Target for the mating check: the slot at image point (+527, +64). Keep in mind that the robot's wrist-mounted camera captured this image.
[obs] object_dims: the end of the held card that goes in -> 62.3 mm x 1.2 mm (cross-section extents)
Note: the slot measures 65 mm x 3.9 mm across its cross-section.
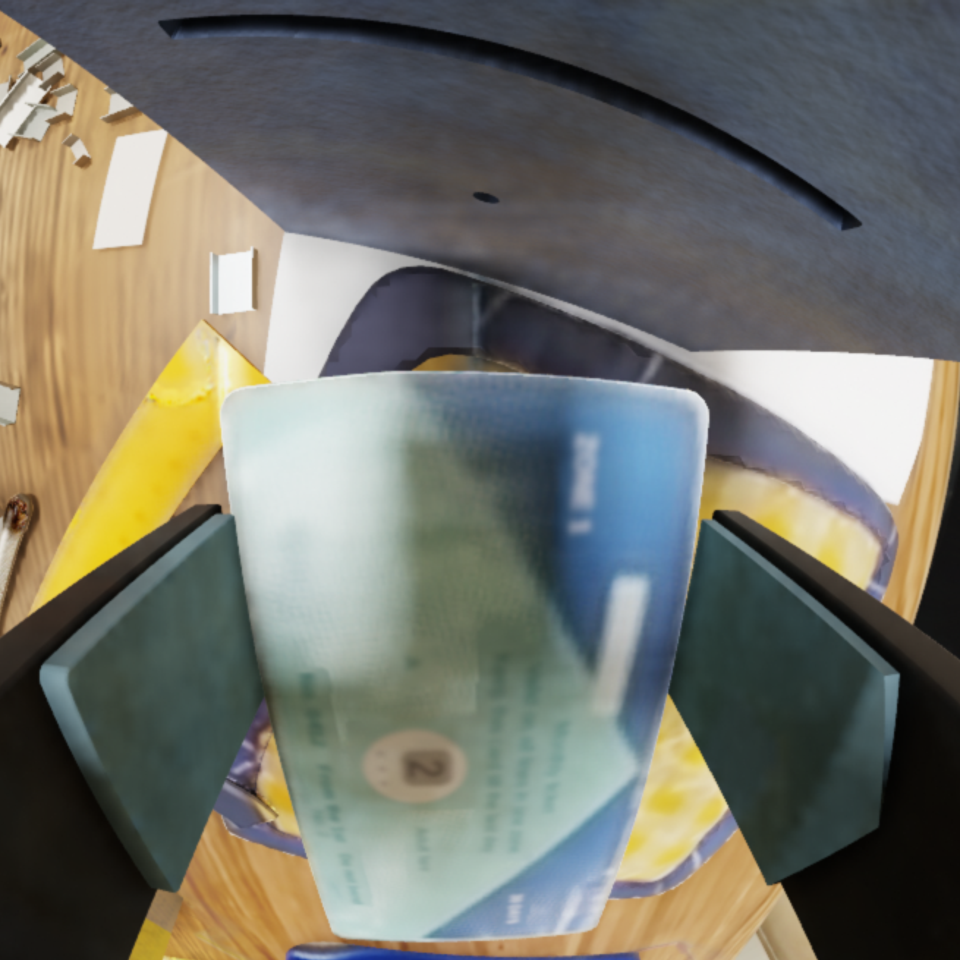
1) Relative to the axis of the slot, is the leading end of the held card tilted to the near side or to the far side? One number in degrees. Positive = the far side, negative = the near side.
-2
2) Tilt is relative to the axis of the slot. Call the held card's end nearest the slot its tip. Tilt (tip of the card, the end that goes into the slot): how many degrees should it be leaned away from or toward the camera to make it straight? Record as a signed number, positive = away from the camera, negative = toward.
2°
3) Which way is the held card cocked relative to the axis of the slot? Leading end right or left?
left
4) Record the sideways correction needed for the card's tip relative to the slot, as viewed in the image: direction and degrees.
Right, 15°
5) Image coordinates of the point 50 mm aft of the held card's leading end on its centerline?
(466, 720)
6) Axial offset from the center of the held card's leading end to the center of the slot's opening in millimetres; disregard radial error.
26 mm
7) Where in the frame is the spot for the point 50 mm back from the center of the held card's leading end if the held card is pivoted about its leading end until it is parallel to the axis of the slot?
(376, 716)
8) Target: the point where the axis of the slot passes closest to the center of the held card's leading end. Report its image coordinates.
(434, 352)
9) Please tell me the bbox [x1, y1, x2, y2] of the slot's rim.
[170, 14, 860, 225]
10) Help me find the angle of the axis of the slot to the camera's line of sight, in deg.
55°
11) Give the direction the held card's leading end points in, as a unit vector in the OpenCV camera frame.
[0.01, -0.93, -0.37]
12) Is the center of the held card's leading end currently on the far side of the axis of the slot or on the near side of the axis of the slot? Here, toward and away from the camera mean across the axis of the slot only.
far side
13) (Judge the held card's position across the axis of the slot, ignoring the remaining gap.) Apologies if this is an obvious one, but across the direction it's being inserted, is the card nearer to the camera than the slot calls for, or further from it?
further
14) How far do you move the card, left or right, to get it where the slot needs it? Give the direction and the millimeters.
3 mm left
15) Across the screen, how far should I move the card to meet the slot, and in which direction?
3 mm to the left
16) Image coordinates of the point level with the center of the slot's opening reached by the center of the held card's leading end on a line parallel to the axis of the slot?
(528, 174)
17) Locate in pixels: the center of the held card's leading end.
(469, 370)
